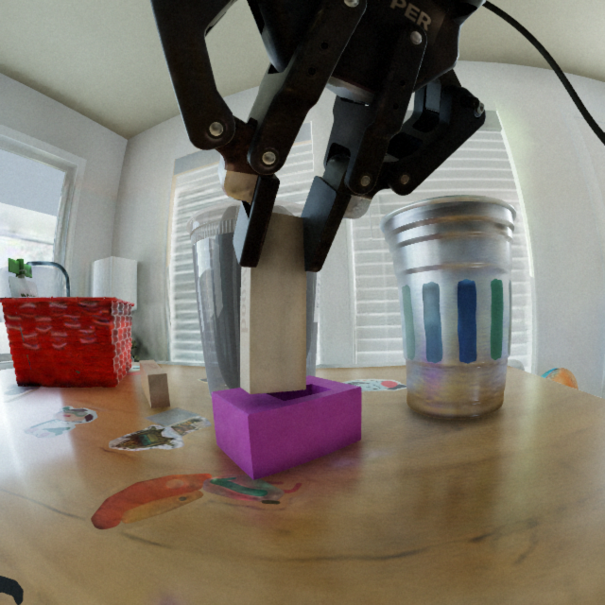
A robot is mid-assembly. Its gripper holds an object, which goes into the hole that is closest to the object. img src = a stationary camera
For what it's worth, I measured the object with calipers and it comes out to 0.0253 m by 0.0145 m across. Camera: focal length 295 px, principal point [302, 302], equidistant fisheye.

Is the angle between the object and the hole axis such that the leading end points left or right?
Left

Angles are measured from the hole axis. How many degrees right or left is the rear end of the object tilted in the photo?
2° right.

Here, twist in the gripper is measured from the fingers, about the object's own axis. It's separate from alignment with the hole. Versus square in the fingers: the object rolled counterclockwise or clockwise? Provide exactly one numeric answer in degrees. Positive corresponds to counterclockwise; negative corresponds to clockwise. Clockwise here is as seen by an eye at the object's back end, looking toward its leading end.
1
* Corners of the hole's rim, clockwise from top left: [265, 393], [311, 383], [332, 389], [284, 401]

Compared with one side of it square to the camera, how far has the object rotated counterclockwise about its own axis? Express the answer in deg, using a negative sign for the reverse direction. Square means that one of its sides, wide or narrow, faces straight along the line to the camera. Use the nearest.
22
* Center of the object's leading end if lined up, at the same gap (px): [298, 382]
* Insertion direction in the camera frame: [0.04, 1.00, -0.04]
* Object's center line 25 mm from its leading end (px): [272, 331]
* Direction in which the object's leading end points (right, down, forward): [0.00, 1.00, -0.09]
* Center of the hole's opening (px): [299, 391]
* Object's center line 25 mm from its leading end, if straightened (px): [270, 331]
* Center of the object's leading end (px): [272, 389]
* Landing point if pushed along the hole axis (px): [273, 399]
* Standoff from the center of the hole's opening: 4.6 mm

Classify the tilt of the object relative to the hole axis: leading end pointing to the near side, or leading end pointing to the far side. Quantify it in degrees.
3 degrees to the near side

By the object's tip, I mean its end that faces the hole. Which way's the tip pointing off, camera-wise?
Toward the camera.

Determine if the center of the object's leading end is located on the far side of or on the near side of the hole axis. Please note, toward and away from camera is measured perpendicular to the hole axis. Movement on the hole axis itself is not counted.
Near side

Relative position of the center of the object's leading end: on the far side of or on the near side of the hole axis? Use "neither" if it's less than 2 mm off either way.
Near side

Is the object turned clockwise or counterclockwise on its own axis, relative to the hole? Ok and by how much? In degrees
9 degrees clockwise
